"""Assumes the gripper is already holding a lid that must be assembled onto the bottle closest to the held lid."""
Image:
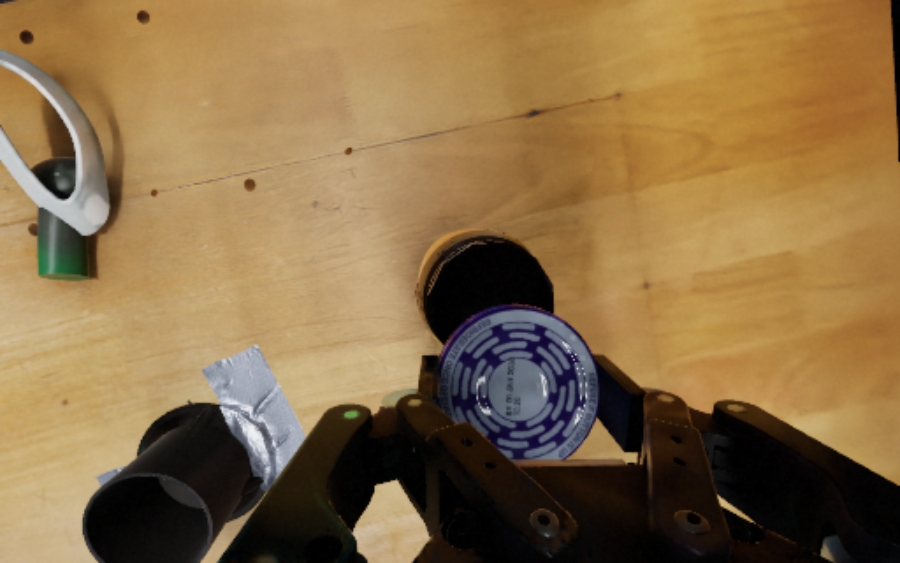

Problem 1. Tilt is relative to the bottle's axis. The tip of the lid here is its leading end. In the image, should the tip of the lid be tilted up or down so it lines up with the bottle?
up

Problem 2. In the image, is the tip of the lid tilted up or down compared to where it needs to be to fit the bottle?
down

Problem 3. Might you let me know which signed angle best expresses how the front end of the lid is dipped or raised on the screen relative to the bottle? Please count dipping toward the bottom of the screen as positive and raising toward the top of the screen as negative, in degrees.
+10°

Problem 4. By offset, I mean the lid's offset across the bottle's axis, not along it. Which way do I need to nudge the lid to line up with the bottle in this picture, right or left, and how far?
Left, 5 mm

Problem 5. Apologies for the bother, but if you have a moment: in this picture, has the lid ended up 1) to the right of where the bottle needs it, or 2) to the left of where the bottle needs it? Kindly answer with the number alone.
1

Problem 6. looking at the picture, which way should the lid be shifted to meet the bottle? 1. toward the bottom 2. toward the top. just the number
2

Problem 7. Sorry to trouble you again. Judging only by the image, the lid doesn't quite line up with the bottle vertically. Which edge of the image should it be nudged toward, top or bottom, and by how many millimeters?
Top, 28 mm
